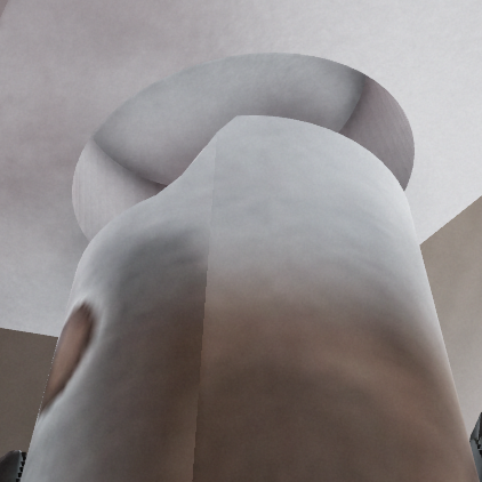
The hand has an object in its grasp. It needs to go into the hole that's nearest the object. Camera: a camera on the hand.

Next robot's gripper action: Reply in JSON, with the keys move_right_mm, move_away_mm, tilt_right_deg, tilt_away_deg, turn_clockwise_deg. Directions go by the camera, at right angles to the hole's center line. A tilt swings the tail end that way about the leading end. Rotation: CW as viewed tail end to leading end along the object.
{"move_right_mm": 1.7, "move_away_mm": -7.2, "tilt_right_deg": 9, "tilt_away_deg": 8, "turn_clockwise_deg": 0}

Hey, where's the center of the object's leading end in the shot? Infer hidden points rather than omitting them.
(251, 245)

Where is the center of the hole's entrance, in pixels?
(248, 194)

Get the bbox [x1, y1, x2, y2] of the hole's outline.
[73, 52, 414, 290]

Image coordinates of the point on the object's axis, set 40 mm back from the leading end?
(250, 432)

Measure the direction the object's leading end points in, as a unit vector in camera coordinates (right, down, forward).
[0.00, -0.69, 0.72]

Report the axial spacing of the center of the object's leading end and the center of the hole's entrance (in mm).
7.2 mm

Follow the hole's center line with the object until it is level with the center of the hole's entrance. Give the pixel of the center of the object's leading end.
(245, 218)

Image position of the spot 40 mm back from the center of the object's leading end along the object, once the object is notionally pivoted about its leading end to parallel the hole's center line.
(293, 440)

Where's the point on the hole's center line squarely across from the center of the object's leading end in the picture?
(255, 222)

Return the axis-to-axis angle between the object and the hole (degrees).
12°
